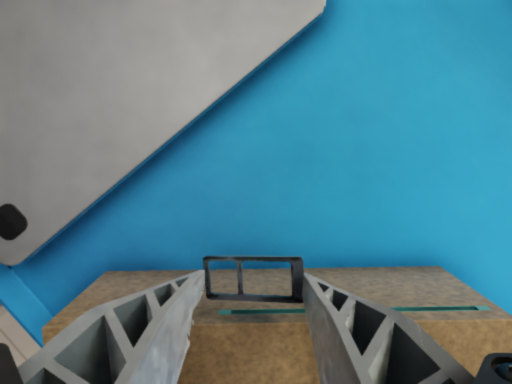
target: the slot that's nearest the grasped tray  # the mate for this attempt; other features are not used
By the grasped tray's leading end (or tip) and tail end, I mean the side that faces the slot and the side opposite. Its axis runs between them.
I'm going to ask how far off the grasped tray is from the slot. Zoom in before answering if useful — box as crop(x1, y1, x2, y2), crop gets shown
crop(140, 114, 410, 384)
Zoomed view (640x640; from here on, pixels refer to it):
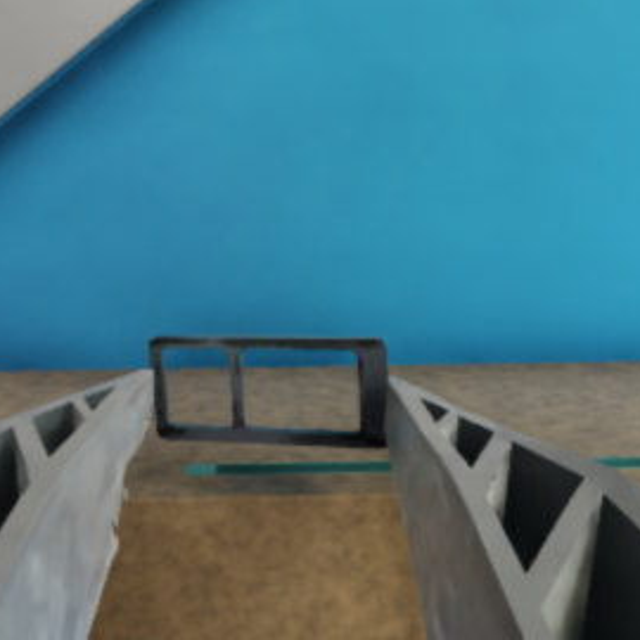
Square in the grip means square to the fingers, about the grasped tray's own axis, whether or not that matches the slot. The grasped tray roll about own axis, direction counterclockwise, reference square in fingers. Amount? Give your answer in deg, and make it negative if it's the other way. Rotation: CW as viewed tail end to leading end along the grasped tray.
-7
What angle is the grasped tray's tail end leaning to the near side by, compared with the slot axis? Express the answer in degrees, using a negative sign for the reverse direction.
-1
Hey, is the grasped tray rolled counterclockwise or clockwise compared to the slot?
Clockwise
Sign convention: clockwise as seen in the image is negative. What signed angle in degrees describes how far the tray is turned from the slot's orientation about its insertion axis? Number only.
-8
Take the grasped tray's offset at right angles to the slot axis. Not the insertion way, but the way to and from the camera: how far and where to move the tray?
6 mm farther from the camera
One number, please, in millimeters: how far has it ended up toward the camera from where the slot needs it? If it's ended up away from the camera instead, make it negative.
+6 mm
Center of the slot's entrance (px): [331, 467]
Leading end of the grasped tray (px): [272, 442]
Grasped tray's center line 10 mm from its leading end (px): [271, 368]
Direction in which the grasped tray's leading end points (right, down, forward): [0.01, 0.99, 0.12]
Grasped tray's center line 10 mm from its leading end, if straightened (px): [270, 368]
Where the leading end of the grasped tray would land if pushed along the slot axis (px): [272, 489]
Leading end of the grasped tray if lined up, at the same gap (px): [331, 422]
